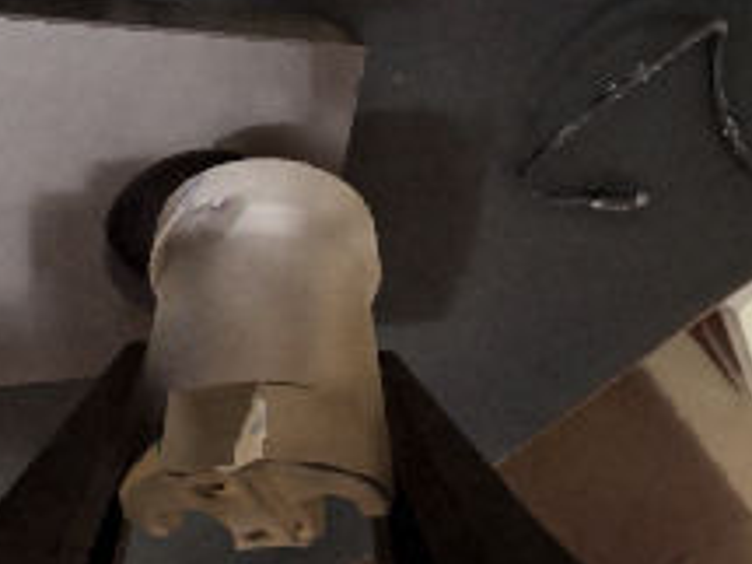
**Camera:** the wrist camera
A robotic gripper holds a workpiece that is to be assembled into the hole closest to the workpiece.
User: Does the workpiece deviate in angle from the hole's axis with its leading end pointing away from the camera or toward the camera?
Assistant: Toward
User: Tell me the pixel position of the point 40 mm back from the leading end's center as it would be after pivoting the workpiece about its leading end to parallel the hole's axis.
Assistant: [343, 413]
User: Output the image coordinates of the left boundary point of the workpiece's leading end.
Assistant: [161, 247]
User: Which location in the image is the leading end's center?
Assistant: [266, 236]
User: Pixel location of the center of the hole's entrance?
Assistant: [203, 239]
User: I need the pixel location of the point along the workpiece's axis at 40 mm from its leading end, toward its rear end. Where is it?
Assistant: [260, 473]
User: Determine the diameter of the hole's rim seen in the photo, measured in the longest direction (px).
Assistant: 199 px
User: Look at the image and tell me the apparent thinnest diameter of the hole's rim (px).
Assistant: 166 px
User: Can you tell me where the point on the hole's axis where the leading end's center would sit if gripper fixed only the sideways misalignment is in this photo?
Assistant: [212, 276]
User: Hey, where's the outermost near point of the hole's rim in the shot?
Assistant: [172, 154]
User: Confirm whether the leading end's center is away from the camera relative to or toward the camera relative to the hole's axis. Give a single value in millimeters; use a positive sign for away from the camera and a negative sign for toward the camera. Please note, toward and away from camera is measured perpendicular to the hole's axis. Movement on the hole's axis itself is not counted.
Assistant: -4.5
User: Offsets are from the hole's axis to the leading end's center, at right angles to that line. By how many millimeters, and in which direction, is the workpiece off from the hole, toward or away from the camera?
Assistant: 4.5 mm toward the camera
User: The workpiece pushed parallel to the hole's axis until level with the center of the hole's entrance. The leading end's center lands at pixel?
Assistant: [251, 203]
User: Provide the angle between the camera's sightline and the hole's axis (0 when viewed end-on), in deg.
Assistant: 34°
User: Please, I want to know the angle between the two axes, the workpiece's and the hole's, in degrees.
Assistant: 22°
